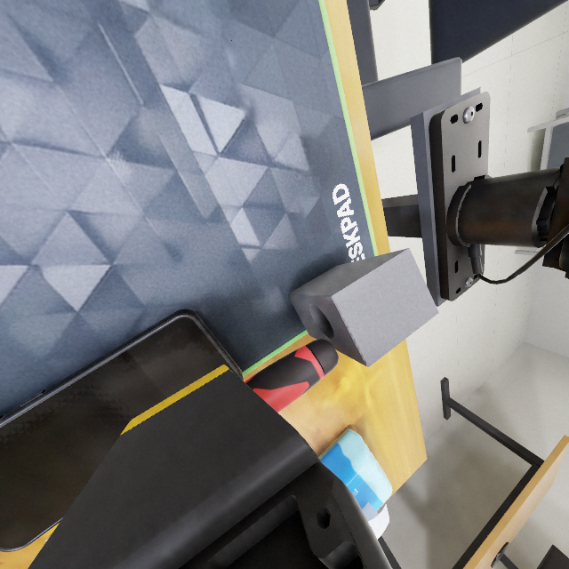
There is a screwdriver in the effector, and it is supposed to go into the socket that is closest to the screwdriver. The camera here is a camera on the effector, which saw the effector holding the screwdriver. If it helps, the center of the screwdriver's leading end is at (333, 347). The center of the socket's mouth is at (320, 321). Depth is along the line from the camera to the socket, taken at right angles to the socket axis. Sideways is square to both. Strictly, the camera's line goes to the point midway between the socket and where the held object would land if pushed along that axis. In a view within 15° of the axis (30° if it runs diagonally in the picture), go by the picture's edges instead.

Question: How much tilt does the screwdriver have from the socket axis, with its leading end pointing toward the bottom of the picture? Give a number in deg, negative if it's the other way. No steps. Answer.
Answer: 1.3
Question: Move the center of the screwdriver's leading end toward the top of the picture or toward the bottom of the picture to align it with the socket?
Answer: up
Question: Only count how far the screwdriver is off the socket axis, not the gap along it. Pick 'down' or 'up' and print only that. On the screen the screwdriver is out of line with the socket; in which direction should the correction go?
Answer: up
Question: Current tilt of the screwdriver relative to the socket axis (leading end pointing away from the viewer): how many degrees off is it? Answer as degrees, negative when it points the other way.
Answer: -0.7
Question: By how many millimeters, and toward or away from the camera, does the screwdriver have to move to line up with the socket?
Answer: 7.9 mm away from the camera.
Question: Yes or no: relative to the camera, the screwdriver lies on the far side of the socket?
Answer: No
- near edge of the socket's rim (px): (325, 316)
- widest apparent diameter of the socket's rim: 41 px
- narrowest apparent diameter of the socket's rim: 12 px
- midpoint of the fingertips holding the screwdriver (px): (224, 400)
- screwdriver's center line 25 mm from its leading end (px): (293, 374)
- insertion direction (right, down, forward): [0.85, -0.47, 0.25]
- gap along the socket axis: 5.2 mm
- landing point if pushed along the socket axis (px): (341, 342)
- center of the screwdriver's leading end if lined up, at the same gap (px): (313, 325)
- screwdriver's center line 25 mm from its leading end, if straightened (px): (294, 375)
